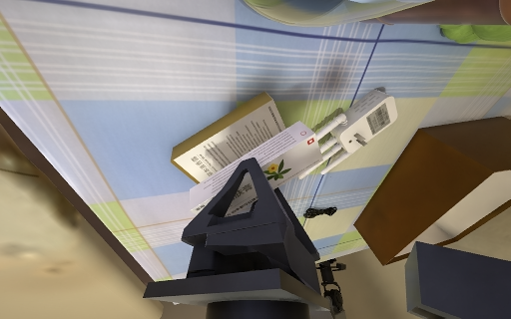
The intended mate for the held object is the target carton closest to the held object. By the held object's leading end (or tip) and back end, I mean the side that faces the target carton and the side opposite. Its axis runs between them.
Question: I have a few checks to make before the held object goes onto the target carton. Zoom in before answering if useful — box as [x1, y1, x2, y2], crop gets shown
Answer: [120, 10, 380, 270]
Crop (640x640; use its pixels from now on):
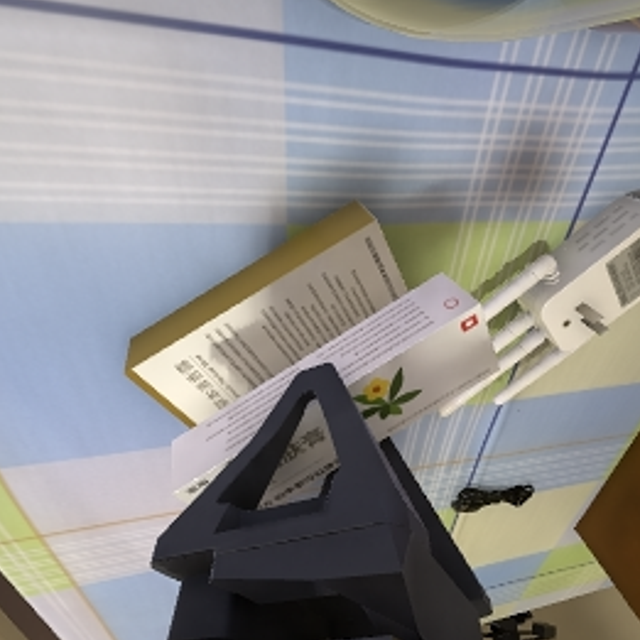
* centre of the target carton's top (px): [278, 342]
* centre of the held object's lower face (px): [323, 385]
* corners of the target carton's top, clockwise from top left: [121, 374], [377, 218], [418, 313], [201, 438]
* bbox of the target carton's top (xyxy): [121, 218, 418, 438]
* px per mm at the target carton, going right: 1.9
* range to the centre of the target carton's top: 22.2 cm
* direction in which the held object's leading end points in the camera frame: [-0.30, -0.57, 0.77]
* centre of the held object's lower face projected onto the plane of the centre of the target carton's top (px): [300, 323]
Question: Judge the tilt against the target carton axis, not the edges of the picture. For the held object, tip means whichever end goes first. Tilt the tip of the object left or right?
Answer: Right
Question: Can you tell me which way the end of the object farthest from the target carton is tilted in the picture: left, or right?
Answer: Right
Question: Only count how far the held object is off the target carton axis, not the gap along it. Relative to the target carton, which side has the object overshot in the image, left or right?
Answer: Right
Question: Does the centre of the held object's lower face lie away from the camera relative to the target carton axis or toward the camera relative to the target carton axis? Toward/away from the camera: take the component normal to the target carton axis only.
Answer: toward
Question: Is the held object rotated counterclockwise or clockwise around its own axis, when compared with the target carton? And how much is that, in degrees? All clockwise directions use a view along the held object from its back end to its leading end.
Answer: clockwise, 0.1 degrees
